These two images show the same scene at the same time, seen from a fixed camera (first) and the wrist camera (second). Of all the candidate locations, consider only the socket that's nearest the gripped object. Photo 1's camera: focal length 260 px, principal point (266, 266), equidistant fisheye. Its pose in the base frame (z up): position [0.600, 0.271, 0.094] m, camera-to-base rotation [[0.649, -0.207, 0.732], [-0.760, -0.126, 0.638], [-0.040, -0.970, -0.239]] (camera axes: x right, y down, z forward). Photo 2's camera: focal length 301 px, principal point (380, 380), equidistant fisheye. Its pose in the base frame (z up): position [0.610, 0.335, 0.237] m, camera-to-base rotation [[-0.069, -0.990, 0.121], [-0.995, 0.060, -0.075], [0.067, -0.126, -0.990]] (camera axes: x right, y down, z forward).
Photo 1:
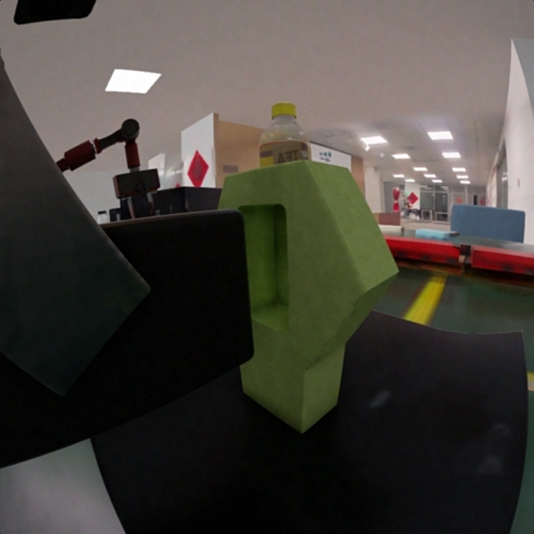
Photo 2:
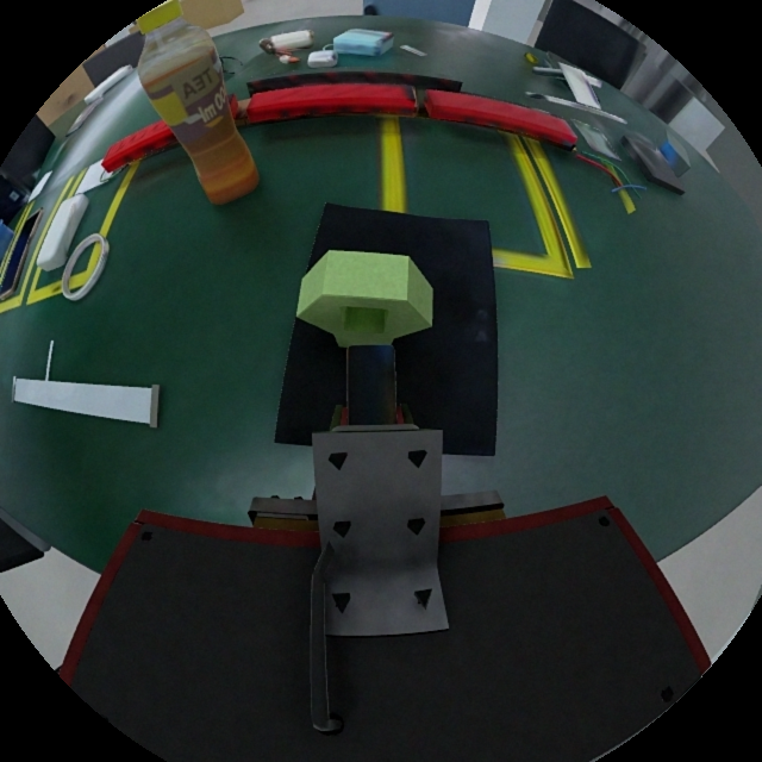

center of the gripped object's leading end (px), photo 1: (225, 283)
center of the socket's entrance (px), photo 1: (261, 268)
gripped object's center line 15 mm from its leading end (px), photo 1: (181, 296)
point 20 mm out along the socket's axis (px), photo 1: (211, 280)
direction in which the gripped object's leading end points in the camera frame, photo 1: [0.68, -0.20, 0.70]
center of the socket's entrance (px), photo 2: (364, 321)
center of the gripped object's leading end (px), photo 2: (370, 352)
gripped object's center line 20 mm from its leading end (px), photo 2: (370, 388)
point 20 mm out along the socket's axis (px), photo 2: (361, 355)
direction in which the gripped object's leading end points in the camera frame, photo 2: [-0.02, -0.99, 0.12]
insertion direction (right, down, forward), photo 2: [0.06, -0.99, 0.13]
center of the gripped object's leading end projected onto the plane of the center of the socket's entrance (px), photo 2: (372, 322)
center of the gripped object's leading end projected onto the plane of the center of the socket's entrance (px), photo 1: (271, 271)

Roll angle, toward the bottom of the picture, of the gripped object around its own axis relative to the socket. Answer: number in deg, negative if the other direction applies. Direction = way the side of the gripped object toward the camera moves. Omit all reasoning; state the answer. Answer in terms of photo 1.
-1

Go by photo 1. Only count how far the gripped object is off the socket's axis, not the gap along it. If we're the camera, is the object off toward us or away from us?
toward us

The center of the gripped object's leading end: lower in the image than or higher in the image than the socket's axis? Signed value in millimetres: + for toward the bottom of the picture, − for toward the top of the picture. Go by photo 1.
1.8

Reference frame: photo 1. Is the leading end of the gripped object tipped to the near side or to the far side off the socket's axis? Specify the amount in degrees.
5 degrees to the far side

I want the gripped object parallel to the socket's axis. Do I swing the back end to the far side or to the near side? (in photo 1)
far side

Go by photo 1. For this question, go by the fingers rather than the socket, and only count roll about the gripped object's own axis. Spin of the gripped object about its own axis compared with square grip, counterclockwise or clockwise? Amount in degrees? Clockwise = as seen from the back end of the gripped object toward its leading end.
0 degrees

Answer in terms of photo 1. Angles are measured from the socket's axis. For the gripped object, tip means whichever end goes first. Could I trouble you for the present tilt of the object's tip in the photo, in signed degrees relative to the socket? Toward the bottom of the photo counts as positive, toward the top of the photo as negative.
-2°

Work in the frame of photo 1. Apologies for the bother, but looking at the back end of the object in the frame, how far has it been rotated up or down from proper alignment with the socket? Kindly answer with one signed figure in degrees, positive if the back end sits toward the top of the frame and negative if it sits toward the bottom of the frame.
-2°
